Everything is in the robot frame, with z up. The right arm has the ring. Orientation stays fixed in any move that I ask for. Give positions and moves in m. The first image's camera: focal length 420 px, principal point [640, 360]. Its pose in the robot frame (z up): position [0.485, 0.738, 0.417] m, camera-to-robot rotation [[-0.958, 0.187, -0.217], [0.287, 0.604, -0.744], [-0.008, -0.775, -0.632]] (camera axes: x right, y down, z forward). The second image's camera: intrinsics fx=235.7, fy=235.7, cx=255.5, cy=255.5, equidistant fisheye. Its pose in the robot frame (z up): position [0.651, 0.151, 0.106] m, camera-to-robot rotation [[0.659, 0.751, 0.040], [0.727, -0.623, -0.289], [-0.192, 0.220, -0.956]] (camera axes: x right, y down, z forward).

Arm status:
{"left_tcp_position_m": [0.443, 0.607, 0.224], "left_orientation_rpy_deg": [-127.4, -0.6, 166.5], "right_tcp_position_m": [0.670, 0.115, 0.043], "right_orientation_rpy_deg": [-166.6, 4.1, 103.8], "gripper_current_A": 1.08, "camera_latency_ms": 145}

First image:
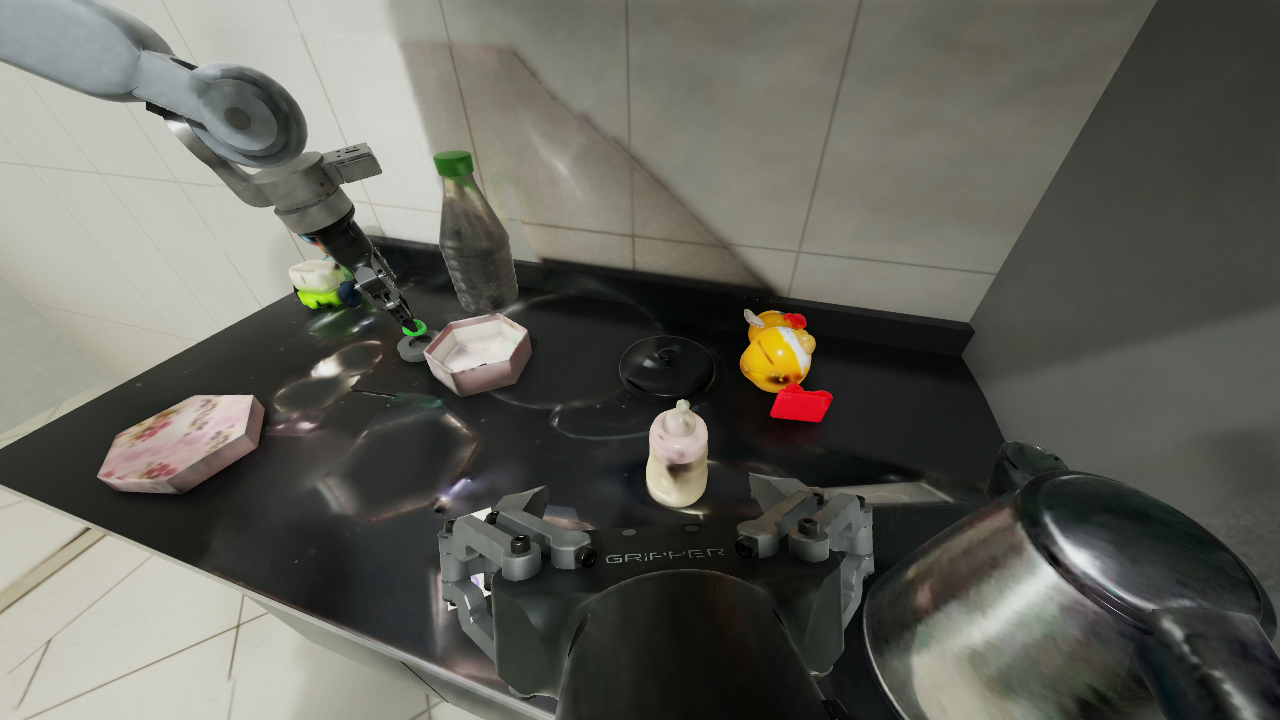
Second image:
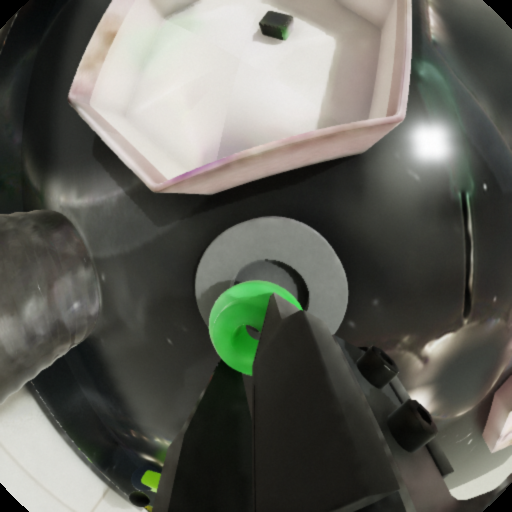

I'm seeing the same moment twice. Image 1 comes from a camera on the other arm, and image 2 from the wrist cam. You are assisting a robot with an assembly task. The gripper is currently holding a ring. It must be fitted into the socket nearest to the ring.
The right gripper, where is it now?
[0.670, 0.115, 0.043]
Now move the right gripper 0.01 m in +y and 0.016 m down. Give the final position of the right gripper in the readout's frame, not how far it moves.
[0.670, 0.125, 0.027]
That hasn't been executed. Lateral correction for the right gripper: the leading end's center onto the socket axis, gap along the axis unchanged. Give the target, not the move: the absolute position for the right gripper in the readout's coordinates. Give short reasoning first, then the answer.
Now at [0.670, 0.115, 0.043]
Move by [-0.001, 0.000, 0.000]
x: 0.670 - 0.001 = 0.669
y: 0.115 + 0.000 = 0.115
z: 0.043 + 0.000 = 0.043
So: [0.669, 0.115, 0.043]
